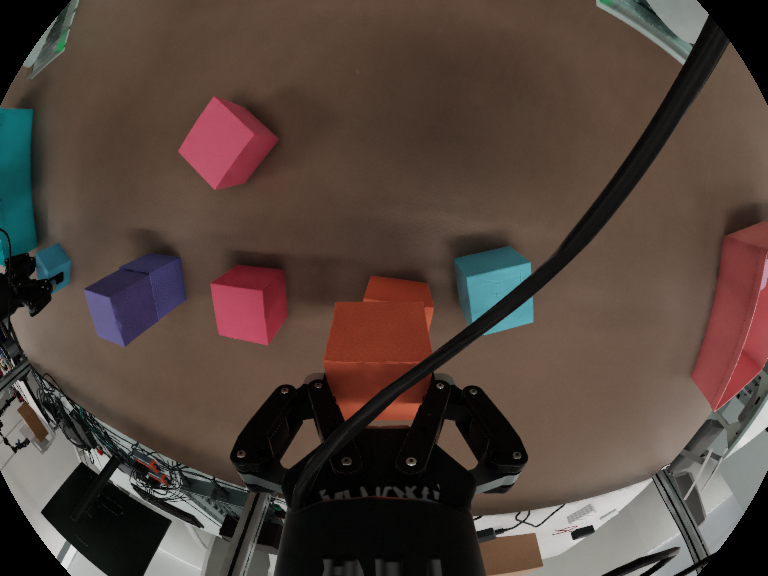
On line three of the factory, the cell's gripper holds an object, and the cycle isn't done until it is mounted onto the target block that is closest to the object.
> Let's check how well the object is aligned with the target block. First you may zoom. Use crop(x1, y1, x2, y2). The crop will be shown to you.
crop(290, 150, 540, 400)
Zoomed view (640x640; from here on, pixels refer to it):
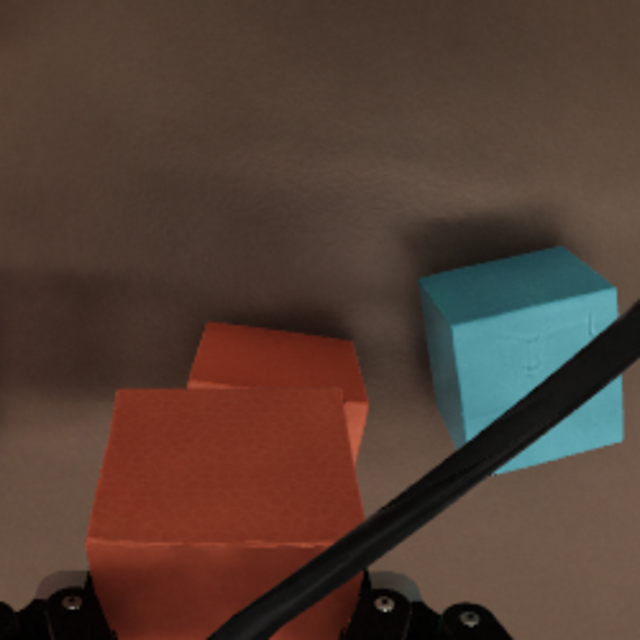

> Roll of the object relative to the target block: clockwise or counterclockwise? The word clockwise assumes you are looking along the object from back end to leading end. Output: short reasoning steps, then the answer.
Across its leading end, its midline runs from (124, 468) to (334, 467)
Matched to the target block, that would run from (124, 460) to (333, 475)
So it's rolled about 6° counterclockwise
Answer: Counterclockwise

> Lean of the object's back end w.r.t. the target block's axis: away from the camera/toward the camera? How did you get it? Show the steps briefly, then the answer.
If it were straight, the object would be seen about 32° from end-on
It's seen about 42° from end-on
Its back end leans 42 - 32 = 10° away from the camera, so its leading end points toward the camera
Answer: Away

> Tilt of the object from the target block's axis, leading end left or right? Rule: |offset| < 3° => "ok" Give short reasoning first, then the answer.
Leading end at (229, 468)
50 mm back along its center line: (229, 603)
If it were straight, that would be at (216, 578)
The difference has a component of 14.7 px right
At about 4.17 px/mm, that's 14.7 / 4.17 = 3.5 mm
Its back end leans asin(3.5 / 50) = 4° that way, so its leading end points left
Answer: Left

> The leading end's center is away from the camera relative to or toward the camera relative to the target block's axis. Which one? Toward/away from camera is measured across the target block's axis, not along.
Toward

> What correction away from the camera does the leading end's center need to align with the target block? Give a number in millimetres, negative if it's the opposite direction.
21.5
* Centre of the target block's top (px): (267, 474)
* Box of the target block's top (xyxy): [174, 380, 370, 555]
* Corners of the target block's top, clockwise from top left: (188, 380), (370, 403), (336, 555), (174, 536)
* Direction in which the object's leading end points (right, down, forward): [-0.01, -0.54, 0.84]
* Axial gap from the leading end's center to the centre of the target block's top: 32.8 mm
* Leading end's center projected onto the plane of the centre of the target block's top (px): (235, 416)
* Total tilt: 11°
